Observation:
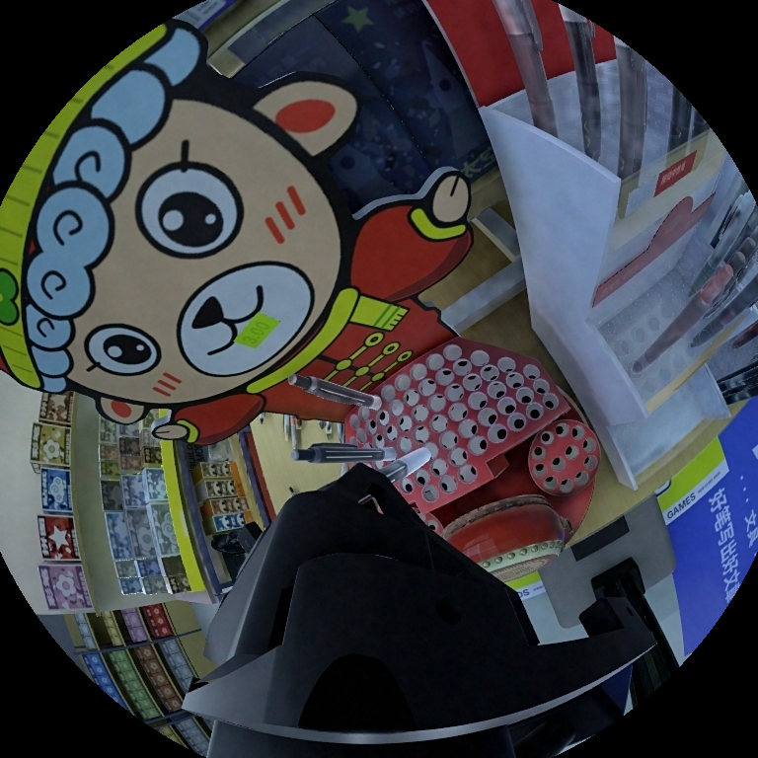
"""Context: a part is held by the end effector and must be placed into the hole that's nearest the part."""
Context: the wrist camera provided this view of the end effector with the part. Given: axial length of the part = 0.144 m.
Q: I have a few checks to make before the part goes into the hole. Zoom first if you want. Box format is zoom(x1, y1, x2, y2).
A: zoom(390, 390, 490, 490)
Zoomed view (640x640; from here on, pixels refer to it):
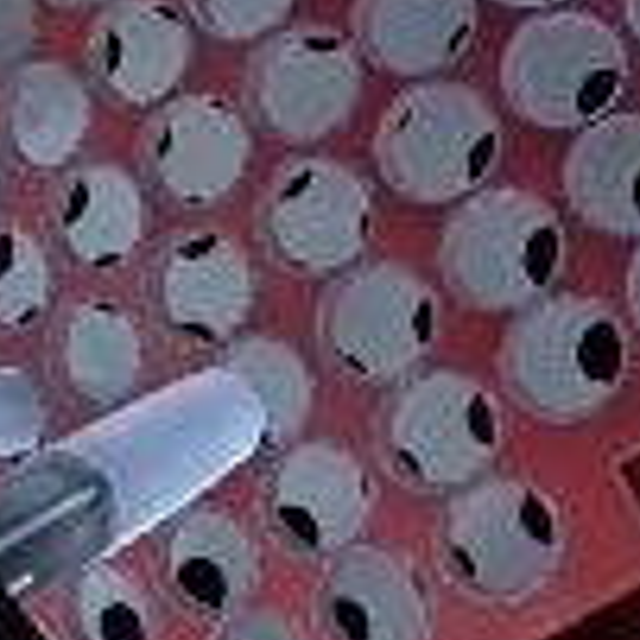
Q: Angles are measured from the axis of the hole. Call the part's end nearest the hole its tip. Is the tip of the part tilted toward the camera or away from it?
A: away
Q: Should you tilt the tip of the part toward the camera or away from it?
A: toward
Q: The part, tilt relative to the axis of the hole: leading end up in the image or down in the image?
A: up
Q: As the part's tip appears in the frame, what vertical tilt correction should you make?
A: Tip tilted down
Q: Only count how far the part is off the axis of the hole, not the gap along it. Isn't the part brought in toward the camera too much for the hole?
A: Yes
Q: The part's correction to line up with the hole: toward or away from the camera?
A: Away
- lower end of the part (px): [254, 394]
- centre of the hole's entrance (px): [256, 391]
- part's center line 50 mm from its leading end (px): [92, 492]
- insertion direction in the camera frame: [0.51, 0.17, 0.84]
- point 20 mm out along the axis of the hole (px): [191, 401]
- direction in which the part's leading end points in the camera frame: [0.44, 0.06, 0.89]
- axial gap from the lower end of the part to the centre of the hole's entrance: 9.1 mm
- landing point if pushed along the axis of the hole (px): [281, 390]
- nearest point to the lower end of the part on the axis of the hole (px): [228, 395]
